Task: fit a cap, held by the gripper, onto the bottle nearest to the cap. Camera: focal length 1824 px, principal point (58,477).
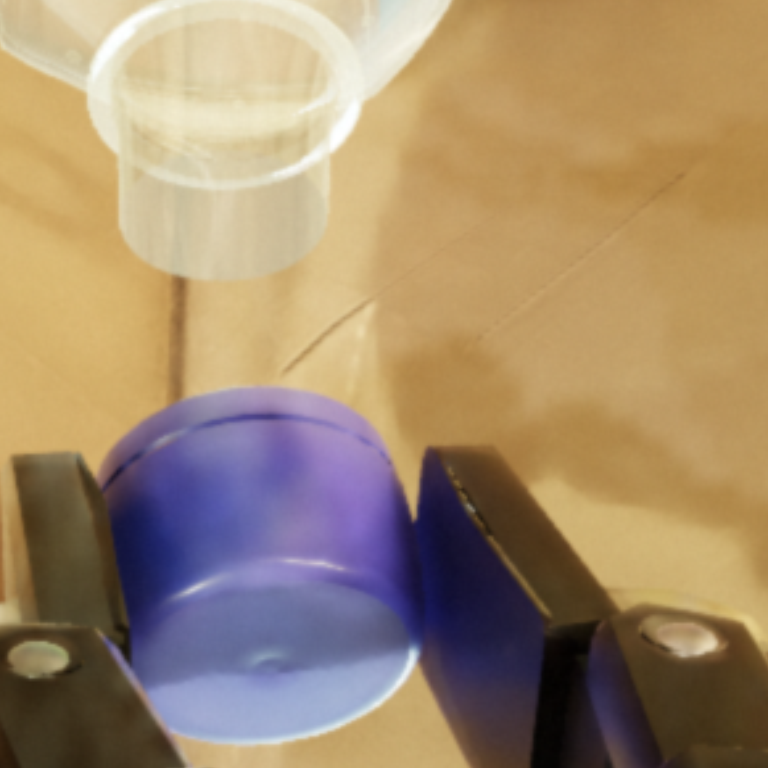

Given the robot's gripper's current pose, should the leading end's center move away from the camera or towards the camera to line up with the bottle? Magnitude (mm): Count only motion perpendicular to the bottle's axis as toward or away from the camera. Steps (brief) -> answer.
Leading end at (240,485), bottle at (222,220)
Gap along the axis ≈ 36.9 mm
Pushed straight on, it lands at (241,197)
Its miss has a component of 22.8 px towards the camera
Scale that way ≈ 5.91 px/mm
Offset = 22.8 / 5.91 = 3.9 mm
Answer: Away, 3.9 mm
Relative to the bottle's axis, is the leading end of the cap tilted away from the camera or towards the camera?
Away
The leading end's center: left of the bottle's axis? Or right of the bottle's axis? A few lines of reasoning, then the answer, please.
Leading end at (240,485), bottle at (222,220)
Gap along the axis ≈ 36.9 mm
Pushed straight on, it lands at (241,197)
Its miss has a component of 18.4 px right
Scale that way ≈ 9.12 px/mm
Offset = 18.4 / 9.12 = 2.0 mm
Answer: Right
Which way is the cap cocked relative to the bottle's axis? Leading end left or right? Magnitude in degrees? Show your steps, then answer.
Leading end at (240,485)
20 mm back along its center line: (267,651)
If it were straight, that would be at (239,669)
The difference has a component of 27.4 px right
At about 10.92 px/mm, that's 27.4 / 10.92 = 2.5 mm
Its tail end leans asin(2.5 / 20) = 7° that way, so its leading end points left
Answer: Left, 7 deg
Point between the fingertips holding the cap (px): (252,533)
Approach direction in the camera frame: [0.06, -0.85, 0.52]
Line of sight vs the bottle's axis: 50 deg
